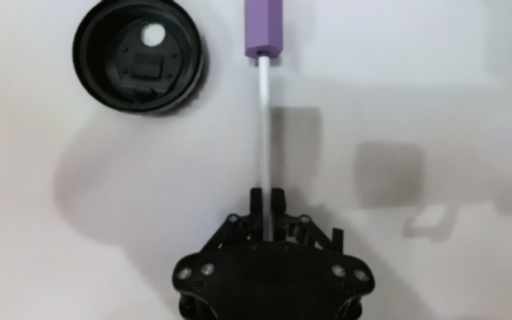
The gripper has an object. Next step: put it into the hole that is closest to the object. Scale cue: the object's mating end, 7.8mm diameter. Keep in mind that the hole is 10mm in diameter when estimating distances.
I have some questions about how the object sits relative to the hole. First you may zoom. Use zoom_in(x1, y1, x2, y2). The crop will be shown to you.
zoom_in(200, 20, 300, 120)
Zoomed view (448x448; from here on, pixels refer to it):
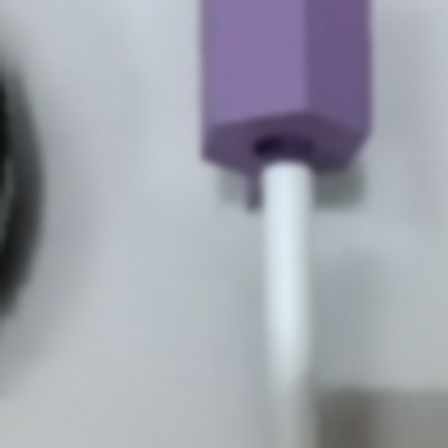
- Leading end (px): (286, 172)
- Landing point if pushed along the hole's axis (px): (286, 144)

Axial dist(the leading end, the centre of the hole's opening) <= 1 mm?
No
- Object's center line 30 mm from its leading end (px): (287, 369)
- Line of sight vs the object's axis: 70°
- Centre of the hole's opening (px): (283, 148)
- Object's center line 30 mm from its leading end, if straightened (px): (288, 368)

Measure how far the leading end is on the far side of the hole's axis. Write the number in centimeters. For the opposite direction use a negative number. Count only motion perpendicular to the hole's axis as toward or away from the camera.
-0.16
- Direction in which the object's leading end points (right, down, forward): [-0.01, -1.00, -0.04]
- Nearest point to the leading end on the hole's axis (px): (284, 176)
